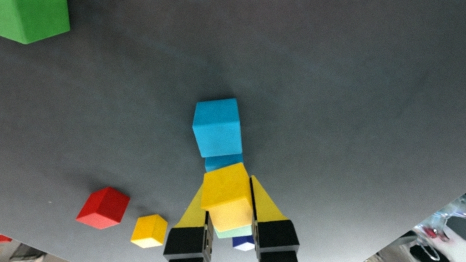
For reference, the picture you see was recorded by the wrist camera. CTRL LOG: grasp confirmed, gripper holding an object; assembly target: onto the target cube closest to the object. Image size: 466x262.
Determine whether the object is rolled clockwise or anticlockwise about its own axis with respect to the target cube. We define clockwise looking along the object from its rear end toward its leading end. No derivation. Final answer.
Anticlockwise

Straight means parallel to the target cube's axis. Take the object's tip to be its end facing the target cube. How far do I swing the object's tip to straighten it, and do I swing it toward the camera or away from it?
8°, toward the camera

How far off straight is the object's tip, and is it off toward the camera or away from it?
8°, away from the camera

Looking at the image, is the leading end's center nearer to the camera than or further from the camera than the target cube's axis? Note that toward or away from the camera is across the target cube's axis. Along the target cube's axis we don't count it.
Nearer

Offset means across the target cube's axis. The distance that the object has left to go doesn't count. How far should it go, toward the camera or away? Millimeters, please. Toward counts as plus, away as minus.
-4 mm

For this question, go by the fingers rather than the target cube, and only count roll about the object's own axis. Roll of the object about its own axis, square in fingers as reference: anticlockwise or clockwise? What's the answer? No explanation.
Anticlockwise

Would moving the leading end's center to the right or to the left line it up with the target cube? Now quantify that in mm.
Left, 3 mm

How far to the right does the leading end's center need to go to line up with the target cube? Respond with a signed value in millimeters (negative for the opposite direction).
-3

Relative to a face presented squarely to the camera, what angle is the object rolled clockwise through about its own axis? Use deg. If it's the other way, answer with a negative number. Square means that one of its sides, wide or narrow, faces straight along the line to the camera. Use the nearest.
-19

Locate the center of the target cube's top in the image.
[226, 175]

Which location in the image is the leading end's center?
[229, 180]

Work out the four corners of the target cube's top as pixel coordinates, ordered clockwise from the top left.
[204, 166], [243, 162], [245, 183], [211, 187]

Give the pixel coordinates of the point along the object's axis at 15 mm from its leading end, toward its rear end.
[230, 196]

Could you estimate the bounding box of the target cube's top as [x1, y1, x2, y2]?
[204, 162, 245, 187]

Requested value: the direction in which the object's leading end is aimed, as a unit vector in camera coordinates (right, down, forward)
[-0.05, -0.54, 0.84]

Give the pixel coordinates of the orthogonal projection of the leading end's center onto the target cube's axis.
[226, 183]

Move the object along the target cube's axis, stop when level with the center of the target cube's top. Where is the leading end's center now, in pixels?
[229, 172]
